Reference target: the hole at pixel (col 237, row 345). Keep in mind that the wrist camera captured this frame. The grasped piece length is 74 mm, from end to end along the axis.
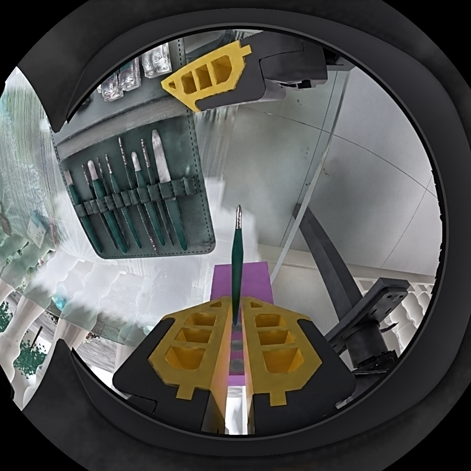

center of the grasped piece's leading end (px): [234, 325]
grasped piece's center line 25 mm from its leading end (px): [236, 298]
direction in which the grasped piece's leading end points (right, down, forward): [-0.03, 0.86, 0.50]
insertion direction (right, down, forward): [0.10, 0.82, 0.56]
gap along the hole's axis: 16 mm
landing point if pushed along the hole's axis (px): [237, 336]
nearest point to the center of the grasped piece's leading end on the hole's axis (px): [234, 334]

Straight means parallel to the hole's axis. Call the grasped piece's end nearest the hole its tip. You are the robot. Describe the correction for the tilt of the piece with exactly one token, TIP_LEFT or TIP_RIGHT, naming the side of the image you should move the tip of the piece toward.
TIP_RIGHT

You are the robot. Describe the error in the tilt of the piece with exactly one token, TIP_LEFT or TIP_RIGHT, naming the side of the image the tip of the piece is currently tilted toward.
TIP_LEFT

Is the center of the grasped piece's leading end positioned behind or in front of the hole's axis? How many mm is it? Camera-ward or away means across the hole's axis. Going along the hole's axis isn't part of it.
behind, 6 mm

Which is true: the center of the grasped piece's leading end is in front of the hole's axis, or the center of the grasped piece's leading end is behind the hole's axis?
behind

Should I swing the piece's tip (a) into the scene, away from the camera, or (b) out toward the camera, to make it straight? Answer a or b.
a

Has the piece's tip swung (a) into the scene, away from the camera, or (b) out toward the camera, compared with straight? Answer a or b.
b

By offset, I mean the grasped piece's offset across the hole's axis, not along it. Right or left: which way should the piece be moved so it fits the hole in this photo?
left

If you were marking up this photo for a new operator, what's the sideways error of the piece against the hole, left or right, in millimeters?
Right, 1 mm
